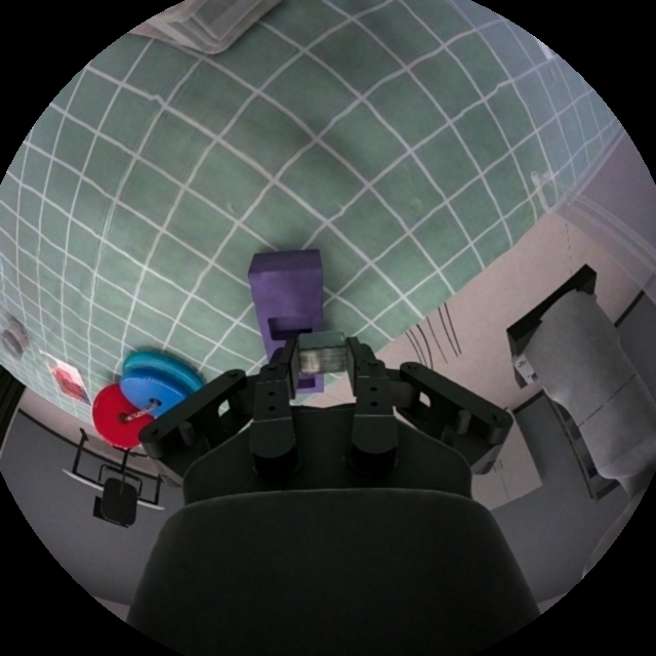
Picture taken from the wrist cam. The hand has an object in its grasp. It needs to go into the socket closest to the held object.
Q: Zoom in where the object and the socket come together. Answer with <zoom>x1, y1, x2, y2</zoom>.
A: <zoom>230, 240, 410, 420</zoom>
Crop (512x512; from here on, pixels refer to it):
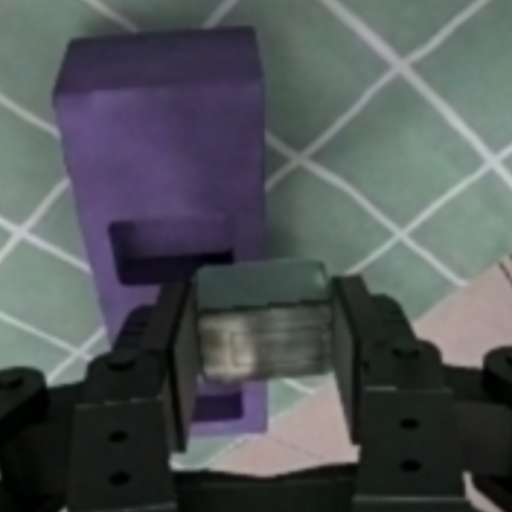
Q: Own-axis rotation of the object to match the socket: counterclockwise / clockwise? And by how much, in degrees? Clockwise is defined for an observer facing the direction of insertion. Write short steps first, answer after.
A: Across its leading end, its midline runs from (198, 302) to (324, 291)
Matched to the socket, that would run from (198, 300) to (324, 293)
So it's rolled about 2° counterclockwise
=> 2° clockwise
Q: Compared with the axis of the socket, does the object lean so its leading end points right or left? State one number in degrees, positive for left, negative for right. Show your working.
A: Leading end at (261, 297)
10 mm back along its center line: (263, 322)
If it were straight, that would be at (265, 328)
The difference has a component of 1.2 px left
At about 4.3 px/mm, that's 1.2 / 4.3 = 0.3 mm
Its rear end leans asin(0.3 / 10) = 2° that way, so its leading end points right
=> -2
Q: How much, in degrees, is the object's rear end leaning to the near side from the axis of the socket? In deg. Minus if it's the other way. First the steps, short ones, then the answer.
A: Leading end at (261, 297)
10 mm back along its center line: (263, 322)
If it were straight, that would be at (265, 328)
The difference has a component of 5.3 px to the near side
At about 2.82 px/mm, that's 5.3 / 2.82 = 1.9 mm
Its rear end leans asin(1.9 / 10) = 11° that way, so its leading end points to the far side
=> 11
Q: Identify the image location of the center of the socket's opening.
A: (173, 251)
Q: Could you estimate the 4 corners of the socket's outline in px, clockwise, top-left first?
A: (106, 221), (233, 212), (236, 279), (119, 287)
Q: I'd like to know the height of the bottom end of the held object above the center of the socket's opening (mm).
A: 19.9
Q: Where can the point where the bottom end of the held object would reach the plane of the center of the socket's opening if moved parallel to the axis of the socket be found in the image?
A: (254, 242)
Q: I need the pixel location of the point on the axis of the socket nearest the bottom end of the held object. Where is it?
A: (173, 307)
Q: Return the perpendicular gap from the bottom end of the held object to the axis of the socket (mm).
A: 21.6
